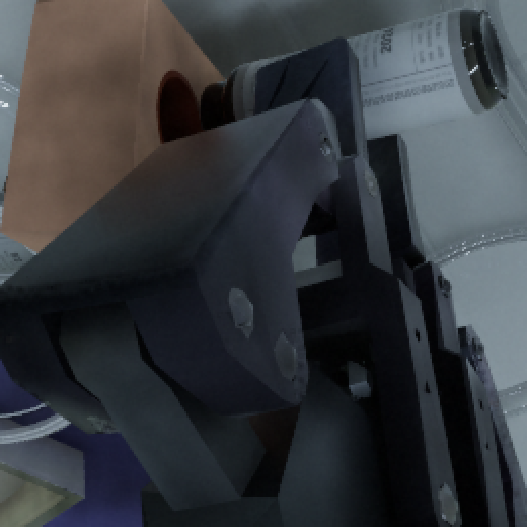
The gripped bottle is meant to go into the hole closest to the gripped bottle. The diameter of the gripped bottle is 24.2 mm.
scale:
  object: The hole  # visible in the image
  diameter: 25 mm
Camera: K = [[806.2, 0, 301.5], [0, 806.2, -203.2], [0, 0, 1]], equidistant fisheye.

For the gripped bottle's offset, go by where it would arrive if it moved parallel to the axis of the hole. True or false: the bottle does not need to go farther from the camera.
True
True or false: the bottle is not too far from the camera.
False
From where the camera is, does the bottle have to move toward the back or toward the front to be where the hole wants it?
front
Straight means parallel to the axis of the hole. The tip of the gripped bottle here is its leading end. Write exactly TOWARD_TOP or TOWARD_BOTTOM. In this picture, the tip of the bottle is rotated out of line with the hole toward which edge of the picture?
TOWARD_BOTTOM
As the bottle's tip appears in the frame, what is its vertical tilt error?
Tip tilted down
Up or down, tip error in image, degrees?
Down 2°
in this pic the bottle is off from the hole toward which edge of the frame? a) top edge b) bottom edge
a
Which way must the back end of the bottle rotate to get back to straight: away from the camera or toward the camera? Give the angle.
Away from the camera, 11°
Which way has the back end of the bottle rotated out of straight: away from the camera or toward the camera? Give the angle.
Toward the camera, 11°
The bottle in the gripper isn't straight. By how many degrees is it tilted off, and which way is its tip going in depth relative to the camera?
11°, tip away from the camera
